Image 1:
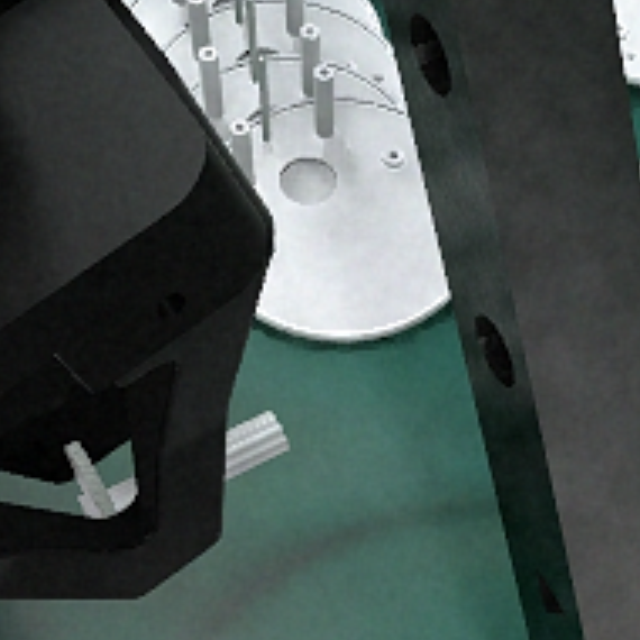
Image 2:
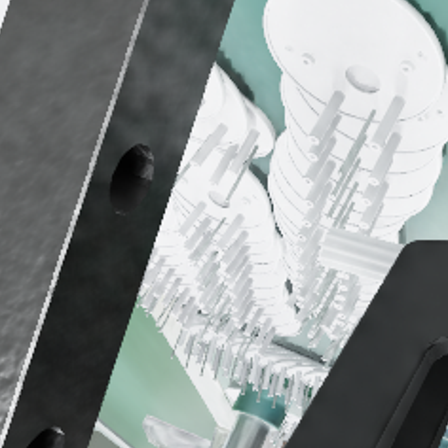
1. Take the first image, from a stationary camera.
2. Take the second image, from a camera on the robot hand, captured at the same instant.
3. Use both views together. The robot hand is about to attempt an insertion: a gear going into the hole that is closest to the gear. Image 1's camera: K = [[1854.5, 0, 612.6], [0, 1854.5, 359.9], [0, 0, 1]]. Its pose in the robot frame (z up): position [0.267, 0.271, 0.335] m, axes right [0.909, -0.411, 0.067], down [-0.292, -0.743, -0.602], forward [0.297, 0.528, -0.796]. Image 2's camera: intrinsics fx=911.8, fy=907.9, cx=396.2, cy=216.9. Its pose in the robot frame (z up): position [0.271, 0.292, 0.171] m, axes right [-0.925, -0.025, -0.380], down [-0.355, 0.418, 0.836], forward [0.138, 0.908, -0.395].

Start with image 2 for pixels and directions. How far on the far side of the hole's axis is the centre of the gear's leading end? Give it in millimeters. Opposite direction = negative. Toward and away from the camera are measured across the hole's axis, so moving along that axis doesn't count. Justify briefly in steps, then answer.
Image 2: leading end at (328, 245), hole at (132, 179)
Image 1: leading end at (278, 430), hole at (494, 351)
Let g be the gap along the axis, d the offset away from image 2's camera, and s the offset downward in image 2
s ≈ 0.0 mm
In image 2 it looks 29.1 mm out along the axis: 0.86 g + 0.51 d = 29.1
In image 1 it looks -1.8 mm across the axis (down is positive): -0.59 d - 0.81 s = -1.8
Solving: g = 32.0 mm, d = 3.1 mm
So: 3.1
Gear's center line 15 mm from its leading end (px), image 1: (177, 479)
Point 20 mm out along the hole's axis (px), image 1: (367, 406)
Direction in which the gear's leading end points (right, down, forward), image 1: [0.84, -0.43, 0.33]
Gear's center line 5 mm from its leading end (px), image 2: (360, 254)
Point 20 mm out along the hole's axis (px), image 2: (248, 219)
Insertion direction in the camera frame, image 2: [-0.92, -0.30, 0.25]
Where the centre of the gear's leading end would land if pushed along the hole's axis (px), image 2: (142, 182)
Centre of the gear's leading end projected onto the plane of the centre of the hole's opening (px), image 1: (484, 341)

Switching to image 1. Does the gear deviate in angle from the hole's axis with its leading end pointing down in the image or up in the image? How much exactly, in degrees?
3° up

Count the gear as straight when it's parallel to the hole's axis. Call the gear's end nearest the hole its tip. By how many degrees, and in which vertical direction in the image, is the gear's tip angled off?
3° up
